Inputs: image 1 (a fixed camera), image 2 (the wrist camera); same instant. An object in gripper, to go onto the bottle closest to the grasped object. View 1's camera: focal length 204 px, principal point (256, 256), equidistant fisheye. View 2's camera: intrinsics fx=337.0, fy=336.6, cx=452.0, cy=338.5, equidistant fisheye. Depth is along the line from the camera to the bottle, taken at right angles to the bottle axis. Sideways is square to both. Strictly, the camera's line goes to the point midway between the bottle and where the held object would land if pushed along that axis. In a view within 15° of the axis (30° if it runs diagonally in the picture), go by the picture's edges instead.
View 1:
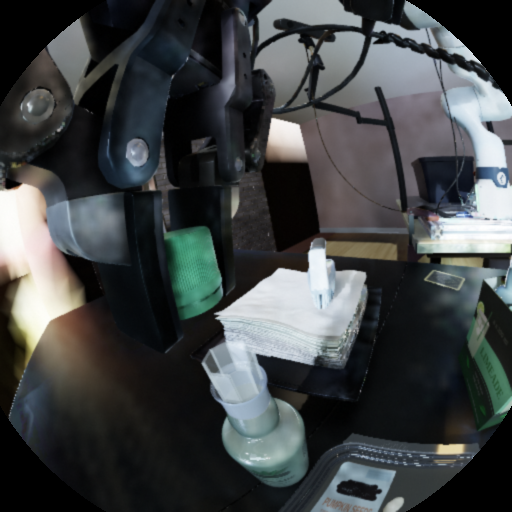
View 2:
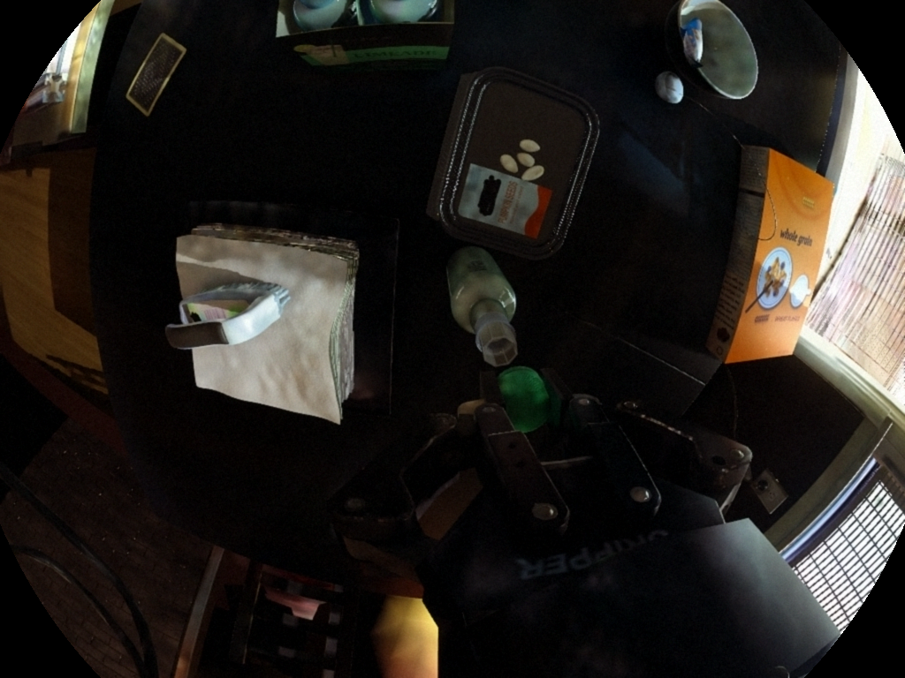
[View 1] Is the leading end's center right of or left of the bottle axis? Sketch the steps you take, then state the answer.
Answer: Leading end at (184, 300), bottle at (227, 357)
Gap along the axis ≈ 27.3 mm
Pushed straight on, it lands at (211, 362)
Its miss has a component of 16.3 px left
Scale that way ≈ 2.63 px/mm
Offset = 16.3 / 2.63 = 6.2 mm
Answer: Left
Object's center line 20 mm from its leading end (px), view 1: (168, 238)
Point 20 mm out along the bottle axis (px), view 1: (210, 314)
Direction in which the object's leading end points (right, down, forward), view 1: [0.16, 0.95, 0.26]
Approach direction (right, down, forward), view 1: [0.21, 0.94, 0.27]
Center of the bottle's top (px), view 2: (500, 351)
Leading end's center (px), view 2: (517, 387)
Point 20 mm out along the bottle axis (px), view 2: (507, 371)
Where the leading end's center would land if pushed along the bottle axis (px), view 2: (506, 358)
